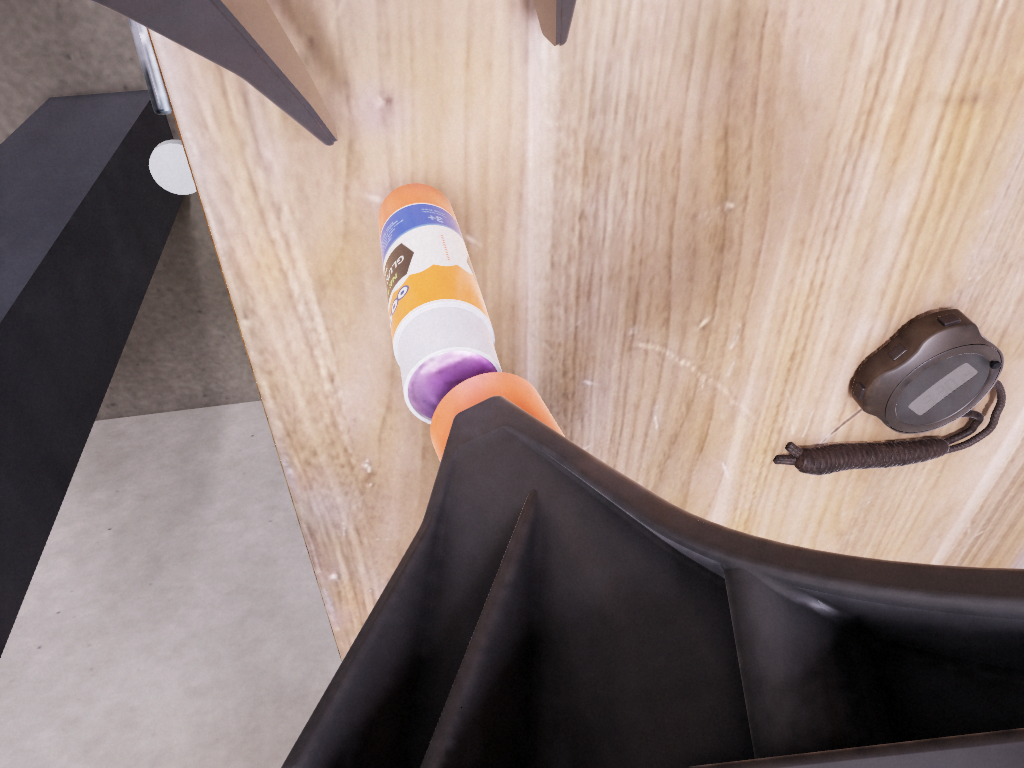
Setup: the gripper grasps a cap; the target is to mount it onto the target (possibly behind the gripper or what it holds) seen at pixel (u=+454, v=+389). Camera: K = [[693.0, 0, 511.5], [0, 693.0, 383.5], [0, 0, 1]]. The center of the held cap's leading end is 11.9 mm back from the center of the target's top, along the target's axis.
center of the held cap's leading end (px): (487, 422)
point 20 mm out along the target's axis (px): (467, 445)
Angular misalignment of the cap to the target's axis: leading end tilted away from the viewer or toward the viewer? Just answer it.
away
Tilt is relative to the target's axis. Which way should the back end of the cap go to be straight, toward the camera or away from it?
Away from the camera, by 5°.
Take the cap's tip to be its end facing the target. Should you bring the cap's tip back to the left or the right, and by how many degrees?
The right, 7°
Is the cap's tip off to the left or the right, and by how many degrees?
The left, 7°
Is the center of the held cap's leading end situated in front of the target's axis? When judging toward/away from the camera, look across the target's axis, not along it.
no
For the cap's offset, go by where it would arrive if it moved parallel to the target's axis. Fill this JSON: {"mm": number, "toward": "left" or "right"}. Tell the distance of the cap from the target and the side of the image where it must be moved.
{"mm": 5.7, "toward": "left"}
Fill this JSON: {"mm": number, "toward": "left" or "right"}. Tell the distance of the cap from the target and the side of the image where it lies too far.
{"mm": 5.7, "toward": "right"}
